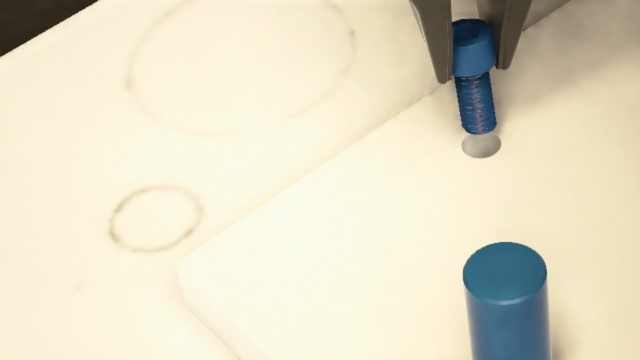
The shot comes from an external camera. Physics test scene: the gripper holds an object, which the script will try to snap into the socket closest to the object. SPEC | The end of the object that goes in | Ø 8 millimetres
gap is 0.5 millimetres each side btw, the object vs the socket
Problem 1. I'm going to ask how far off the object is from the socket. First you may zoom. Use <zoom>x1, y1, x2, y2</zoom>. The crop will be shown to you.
<zoom>380, 10, 560, 190</zoom>
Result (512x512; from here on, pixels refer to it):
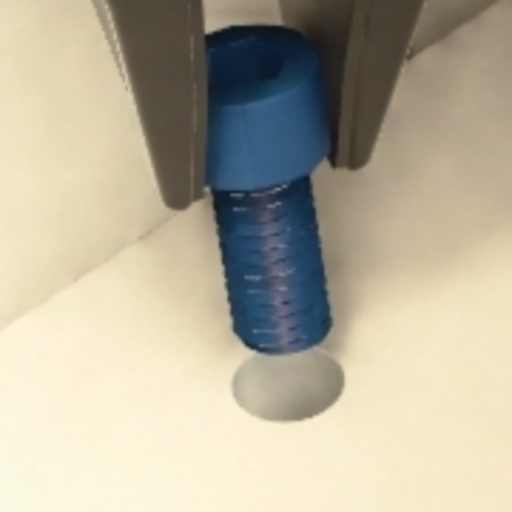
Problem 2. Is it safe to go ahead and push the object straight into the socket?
Not yet. Swing the object's upper end 3° right and 10° to the near side, pivoting on its leading end. Then slide it straight in.
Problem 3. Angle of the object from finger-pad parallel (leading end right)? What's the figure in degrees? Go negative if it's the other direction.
3
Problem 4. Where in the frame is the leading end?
[282, 328]
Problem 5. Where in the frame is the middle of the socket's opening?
[287, 381]
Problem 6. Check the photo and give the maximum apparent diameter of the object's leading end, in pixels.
100 px
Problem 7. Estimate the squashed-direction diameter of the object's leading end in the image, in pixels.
54 px
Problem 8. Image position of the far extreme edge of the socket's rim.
[284, 343]
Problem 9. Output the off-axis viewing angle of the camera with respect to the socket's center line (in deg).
46°
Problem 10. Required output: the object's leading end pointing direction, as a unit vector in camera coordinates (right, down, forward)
[0.18, 0.81, 0.56]
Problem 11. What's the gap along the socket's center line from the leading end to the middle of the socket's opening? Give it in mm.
6.4 mm
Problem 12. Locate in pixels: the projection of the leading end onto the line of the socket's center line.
[282, 325]
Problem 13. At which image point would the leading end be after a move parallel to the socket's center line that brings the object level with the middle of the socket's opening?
[288, 384]
